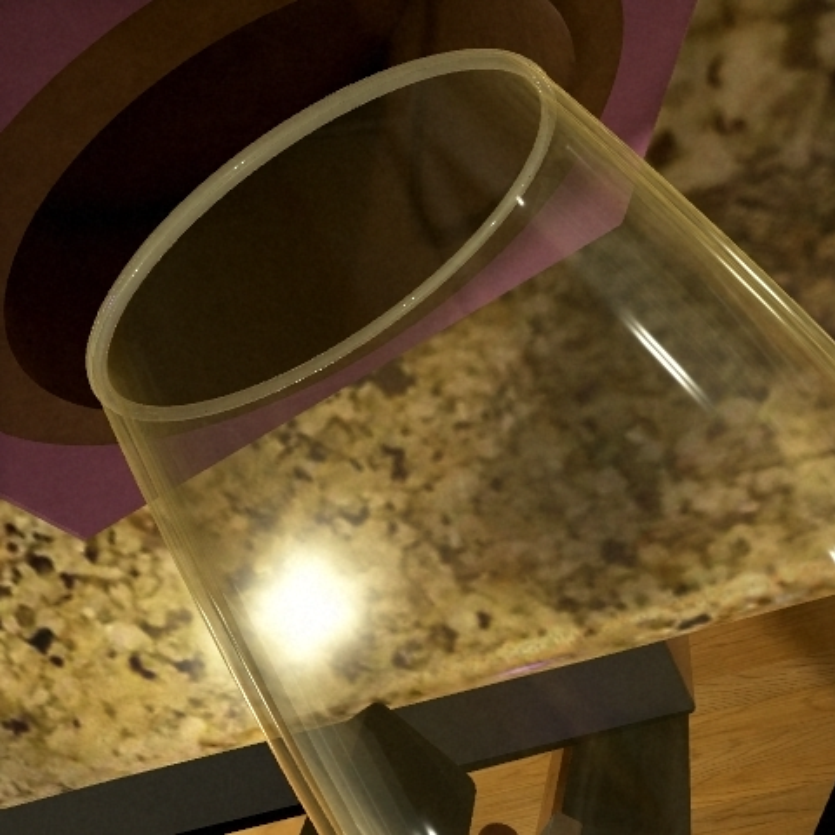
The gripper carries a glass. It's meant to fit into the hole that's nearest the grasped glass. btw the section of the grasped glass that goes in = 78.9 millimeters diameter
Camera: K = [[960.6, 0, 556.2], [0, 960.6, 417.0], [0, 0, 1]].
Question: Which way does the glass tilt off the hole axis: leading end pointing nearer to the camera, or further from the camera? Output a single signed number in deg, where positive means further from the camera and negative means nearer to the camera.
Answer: -5

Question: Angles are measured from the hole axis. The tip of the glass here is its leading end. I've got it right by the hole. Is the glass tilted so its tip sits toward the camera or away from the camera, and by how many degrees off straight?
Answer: Tip toward the camera, 5°

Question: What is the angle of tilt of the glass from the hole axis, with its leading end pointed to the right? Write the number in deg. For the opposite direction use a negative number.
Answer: -2

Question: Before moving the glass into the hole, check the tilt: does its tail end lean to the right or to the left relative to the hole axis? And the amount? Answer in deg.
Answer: Right, 2 degrees

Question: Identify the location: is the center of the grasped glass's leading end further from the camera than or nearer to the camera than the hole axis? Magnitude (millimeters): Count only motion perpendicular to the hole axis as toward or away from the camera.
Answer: Nearer, 0.5 mm

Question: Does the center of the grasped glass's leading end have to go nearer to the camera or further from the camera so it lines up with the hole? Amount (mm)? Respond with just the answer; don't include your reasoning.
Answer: Further, 0.5 mm
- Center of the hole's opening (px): [326, 226]
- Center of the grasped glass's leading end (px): [339, 249]
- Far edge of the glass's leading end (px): [385, 315]
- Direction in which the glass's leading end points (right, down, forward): [-0.61, -0.79, 0.11]
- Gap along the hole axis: 3.9 mm
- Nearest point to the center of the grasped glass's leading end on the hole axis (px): [342, 249]
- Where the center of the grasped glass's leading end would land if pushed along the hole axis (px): [323, 226]
